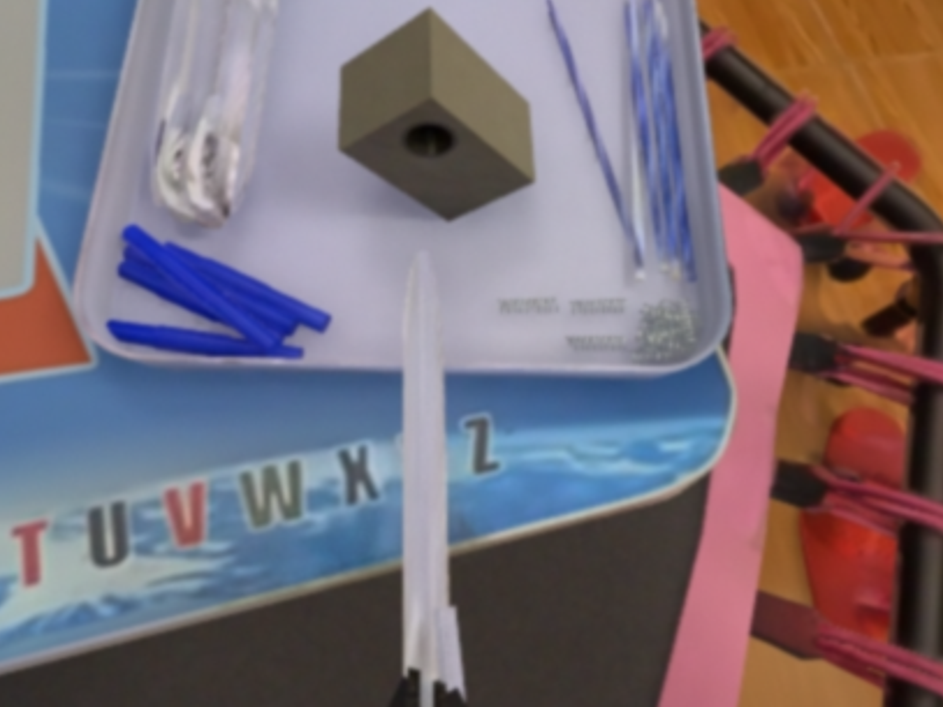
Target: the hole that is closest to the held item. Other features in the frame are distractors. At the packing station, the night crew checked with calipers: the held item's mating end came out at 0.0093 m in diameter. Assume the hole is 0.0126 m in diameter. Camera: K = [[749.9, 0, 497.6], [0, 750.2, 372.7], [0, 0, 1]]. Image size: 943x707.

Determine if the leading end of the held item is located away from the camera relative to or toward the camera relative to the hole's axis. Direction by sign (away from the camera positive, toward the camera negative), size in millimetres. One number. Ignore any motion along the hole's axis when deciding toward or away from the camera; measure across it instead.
3.9
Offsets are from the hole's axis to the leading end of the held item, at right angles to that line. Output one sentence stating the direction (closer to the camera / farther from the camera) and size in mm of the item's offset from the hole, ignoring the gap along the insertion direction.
The item is 3.9 mm farther from the camera.
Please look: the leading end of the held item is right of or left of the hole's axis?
left
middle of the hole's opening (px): (429, 140)
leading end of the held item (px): (422, 253)
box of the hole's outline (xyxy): [406, 124, 452, 154]
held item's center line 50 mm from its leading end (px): (424, 441)
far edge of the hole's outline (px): (429, 155)
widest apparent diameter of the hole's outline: 47 px
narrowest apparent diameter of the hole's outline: 30 px
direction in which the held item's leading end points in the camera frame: [-0.04, -0.94, 0.34]
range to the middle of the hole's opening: 21.2 cm
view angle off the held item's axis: 61 degrees
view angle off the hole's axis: 52 degrees
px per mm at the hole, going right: 3.7
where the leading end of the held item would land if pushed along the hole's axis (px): (420, 149)
